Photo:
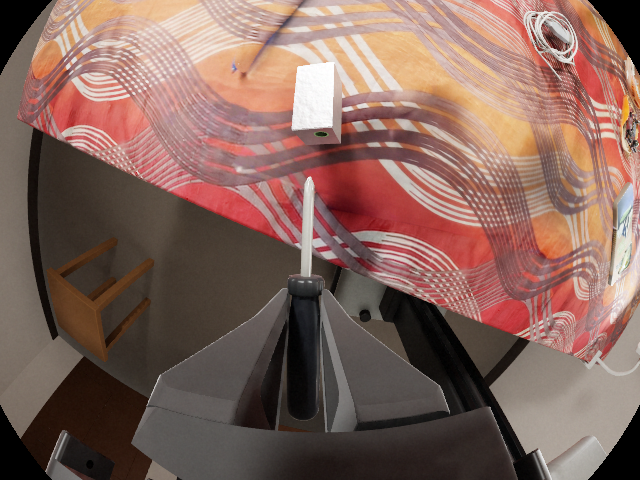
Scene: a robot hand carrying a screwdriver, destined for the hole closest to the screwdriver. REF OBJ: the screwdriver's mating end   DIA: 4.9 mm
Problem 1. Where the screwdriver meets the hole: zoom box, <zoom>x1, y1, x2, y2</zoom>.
<zoom>220, 90, 380, 250</zoom>
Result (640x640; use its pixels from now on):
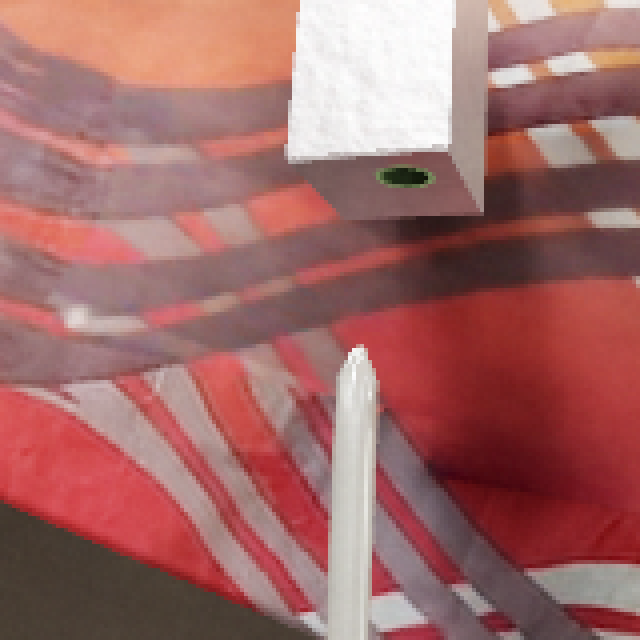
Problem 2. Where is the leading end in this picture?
(359, 347)
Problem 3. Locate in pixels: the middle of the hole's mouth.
(404, 177)
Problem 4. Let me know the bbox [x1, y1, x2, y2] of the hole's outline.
[380, 168, 429, 186]
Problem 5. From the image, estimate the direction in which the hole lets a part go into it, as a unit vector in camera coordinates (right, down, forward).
[0.04, -1.00, -0.03]
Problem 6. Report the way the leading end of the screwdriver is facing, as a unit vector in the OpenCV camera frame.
[0.04, -1.00, -0.04]
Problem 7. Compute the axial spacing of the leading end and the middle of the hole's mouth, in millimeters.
22.7
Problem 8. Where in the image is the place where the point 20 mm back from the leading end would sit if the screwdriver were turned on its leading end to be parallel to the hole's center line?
(350, 523)
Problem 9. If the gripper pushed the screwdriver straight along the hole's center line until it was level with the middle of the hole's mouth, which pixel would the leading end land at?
(369, 163)
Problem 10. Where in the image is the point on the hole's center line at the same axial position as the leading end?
(396, 356)
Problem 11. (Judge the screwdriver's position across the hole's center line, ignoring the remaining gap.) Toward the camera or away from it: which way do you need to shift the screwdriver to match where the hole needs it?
Away
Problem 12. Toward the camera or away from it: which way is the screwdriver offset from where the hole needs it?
Toward
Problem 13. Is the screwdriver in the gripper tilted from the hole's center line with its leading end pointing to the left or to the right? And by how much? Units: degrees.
0°
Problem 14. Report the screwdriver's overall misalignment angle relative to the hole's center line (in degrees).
0
